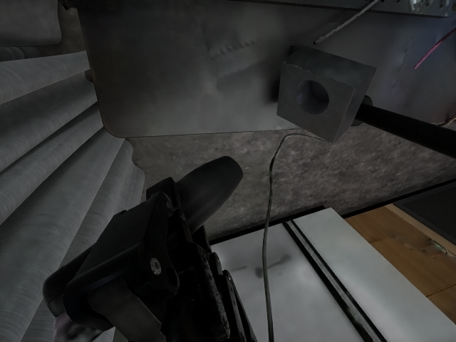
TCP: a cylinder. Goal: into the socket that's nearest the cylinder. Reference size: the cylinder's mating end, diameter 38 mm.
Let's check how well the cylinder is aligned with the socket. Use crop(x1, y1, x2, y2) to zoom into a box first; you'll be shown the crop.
crop(130, 30, 350, 250)
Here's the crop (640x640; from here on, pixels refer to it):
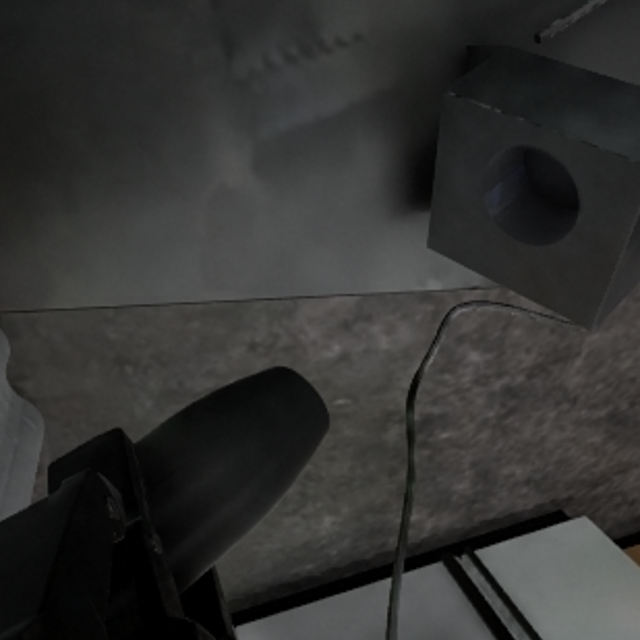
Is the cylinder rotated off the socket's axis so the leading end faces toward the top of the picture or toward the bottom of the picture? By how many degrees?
down, 0.8°
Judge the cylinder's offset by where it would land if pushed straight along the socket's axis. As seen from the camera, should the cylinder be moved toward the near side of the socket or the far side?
far
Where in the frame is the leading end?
(302, 397)
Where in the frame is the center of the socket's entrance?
(528, 197)
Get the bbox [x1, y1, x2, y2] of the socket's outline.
[482, 145, 579, 245]
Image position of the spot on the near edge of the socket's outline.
(564, 166)
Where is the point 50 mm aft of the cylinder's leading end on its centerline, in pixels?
(173, 504)
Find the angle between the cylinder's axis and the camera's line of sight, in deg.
65.6°
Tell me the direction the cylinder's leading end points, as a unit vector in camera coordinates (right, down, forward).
[0.71, -0.59, 0.39]
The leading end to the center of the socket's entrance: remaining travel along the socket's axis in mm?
135 mm
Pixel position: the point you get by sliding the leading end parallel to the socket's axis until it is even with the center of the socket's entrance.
(550, 186)
